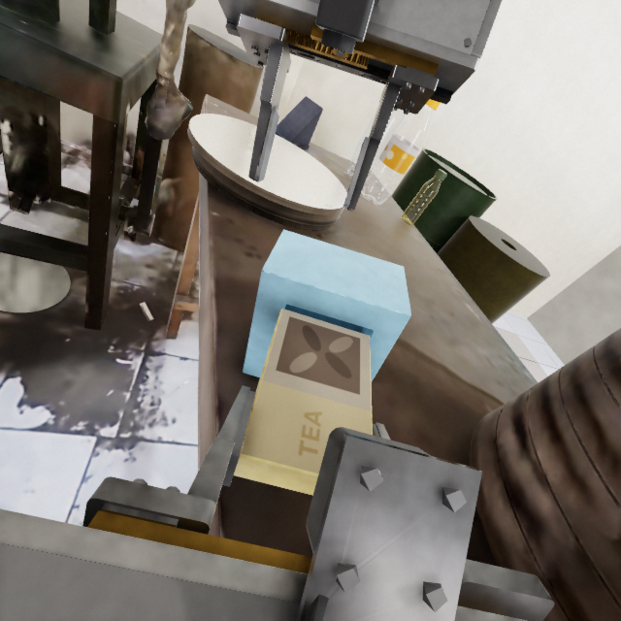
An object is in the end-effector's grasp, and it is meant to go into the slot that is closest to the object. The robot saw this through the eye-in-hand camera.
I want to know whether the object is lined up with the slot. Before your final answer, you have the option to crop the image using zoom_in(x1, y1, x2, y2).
zoom_in(170, 240, 490, 560)
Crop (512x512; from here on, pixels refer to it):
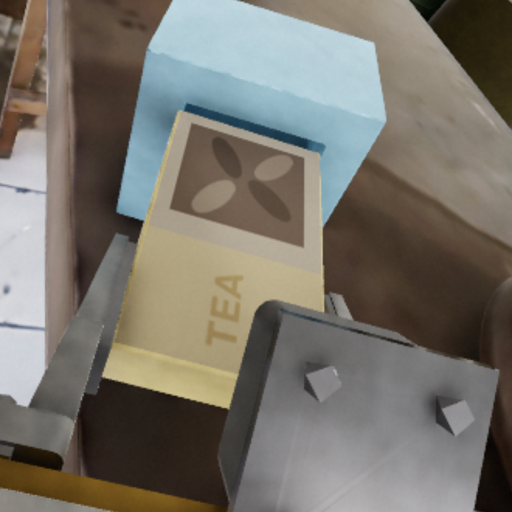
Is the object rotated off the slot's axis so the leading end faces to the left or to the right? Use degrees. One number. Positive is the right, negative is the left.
-2
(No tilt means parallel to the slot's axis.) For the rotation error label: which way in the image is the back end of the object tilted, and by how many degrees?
Right, 2°
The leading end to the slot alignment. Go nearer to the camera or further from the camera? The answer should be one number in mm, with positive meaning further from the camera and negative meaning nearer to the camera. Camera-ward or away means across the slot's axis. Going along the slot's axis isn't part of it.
4
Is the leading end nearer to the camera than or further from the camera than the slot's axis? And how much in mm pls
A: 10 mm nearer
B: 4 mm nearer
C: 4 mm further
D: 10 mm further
B
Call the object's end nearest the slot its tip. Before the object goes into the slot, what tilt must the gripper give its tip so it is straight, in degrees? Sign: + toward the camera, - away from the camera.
-3°
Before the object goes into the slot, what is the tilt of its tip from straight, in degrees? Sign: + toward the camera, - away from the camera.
+3°
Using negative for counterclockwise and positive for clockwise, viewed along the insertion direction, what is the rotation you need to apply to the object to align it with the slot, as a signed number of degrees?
-3°
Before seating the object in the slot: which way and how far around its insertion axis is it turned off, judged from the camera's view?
clockwise 3°
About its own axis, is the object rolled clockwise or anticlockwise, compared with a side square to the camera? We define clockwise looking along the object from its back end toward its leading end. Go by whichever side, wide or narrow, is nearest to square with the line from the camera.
clockwise
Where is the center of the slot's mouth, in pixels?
(247, 144)
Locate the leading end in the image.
(242, 148)
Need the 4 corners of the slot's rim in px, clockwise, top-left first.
(182, 101), (327, 145), (306, 184), (171, 144)
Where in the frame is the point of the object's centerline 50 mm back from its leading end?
(227, 257)
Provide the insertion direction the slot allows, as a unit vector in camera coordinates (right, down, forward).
[0.15, -0.60, 0.79]
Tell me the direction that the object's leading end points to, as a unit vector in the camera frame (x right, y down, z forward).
[0.12, -0.65, 0.75]
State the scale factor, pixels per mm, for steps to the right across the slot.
2.4
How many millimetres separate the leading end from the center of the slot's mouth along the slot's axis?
8 mm
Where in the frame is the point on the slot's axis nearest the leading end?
(245, 157)
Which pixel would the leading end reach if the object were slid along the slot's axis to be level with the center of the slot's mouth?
(244, 136)
